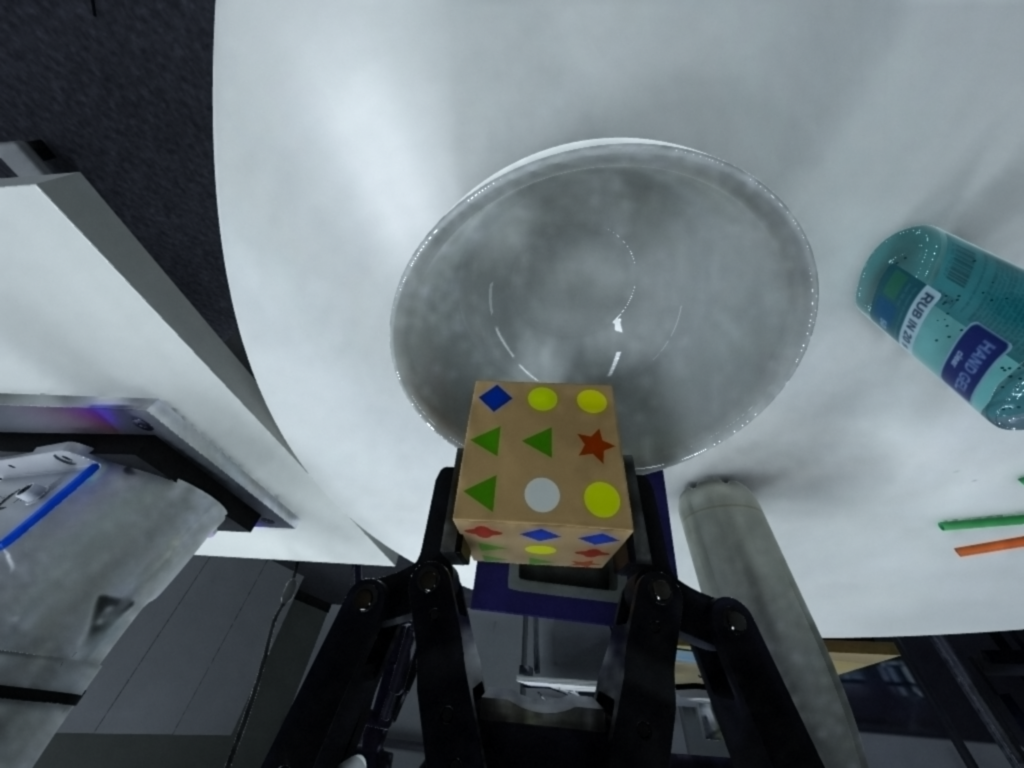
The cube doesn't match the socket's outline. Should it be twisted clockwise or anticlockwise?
clockwise
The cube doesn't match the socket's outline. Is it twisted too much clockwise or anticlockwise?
anticlockwise
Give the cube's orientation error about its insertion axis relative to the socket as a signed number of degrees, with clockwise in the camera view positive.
-3°
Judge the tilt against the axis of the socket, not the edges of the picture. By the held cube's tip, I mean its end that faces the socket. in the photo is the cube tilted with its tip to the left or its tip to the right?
right
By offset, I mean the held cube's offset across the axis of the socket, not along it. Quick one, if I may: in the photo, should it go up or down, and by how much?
Down, 3 mm
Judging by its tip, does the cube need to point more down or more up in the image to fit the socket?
up
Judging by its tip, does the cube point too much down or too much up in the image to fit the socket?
down
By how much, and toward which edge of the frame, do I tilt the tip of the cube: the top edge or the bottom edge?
7° toward the top edge
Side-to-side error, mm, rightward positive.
-28 mm
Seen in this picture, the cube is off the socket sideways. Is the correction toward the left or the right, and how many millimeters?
Toward the right, 28 mm
